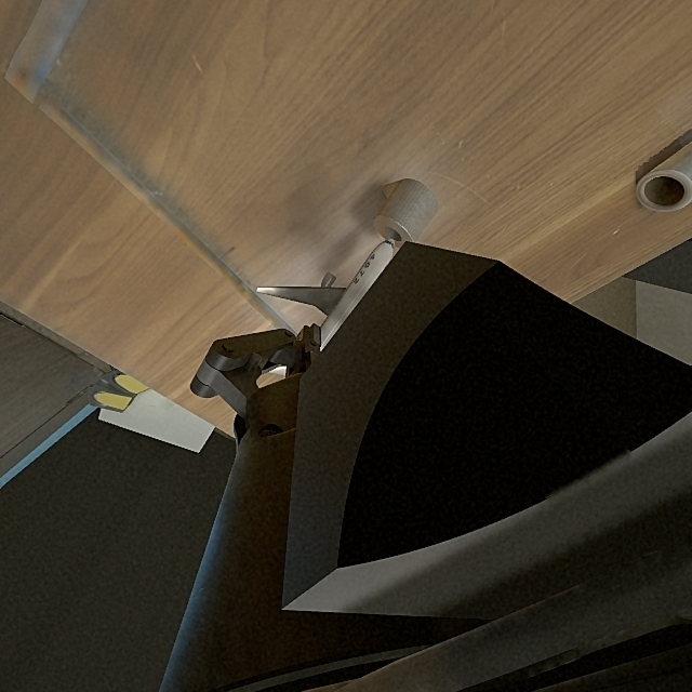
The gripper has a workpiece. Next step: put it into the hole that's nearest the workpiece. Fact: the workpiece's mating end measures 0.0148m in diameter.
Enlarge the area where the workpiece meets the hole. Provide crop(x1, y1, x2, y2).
crop(330, 180, 440, 290)
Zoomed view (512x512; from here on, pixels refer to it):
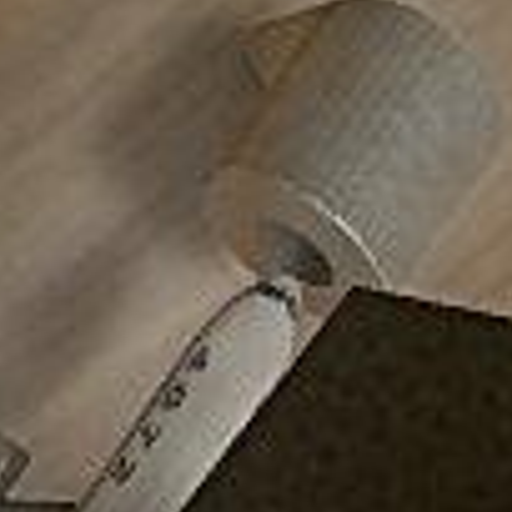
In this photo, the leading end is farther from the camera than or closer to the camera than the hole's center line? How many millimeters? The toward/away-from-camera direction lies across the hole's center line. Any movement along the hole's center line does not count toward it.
0 mm
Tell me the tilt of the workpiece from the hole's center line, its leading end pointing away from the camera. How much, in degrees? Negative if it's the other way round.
-4
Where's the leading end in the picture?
(292, 275)
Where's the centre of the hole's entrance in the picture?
(293, 254)
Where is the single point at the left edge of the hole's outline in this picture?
(255, 224)
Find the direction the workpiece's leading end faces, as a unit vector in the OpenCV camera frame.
[0.57, -0.80, -0.16]
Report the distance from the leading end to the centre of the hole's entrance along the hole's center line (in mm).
3 mm
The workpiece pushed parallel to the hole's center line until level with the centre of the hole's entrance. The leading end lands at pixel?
(302, 261)
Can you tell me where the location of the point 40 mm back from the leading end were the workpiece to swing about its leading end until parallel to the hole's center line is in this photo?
(155, 474)
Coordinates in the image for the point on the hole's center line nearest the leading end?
(284, 267)
